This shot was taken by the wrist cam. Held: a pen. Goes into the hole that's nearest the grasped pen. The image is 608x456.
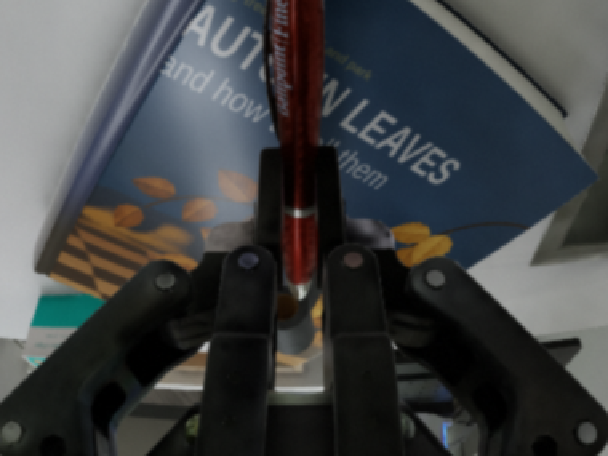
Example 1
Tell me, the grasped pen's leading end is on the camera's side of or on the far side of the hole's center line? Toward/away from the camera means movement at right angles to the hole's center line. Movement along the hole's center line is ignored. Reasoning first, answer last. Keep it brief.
Leading end at (298, 296), hole at (283, 307)
Gap along the axis ≈ 11.1 mm
Pushed straight in, it lands at (302, 310)
Its miss has a component of 8.2 px towards the camera
Scale that way ≈ 2.04 px/mm
Offset = 8.2 / 2.04 = 4.0 mm
Answer: camera's side

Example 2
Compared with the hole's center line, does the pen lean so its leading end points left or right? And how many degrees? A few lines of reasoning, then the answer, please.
Leading end at (298, 296)
50 mm back along its center line: (299, 210)
If it were straight, that would be at (277, 214)
The difference has a component of 21.7 px right
At about 3.14 px/mm, that's 21.7 / 3.14 = 6.9 mm
Its tail end leans asin(6.9 / 50) = 8° that way, so its leading end points left
Answer: left, 8°
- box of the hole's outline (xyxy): [269, 295, 297, 319]
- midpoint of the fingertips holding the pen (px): (299, 170)
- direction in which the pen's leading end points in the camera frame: [0.07, 0.71, 0.70]
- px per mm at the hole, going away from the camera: 2.0
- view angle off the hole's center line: 32°
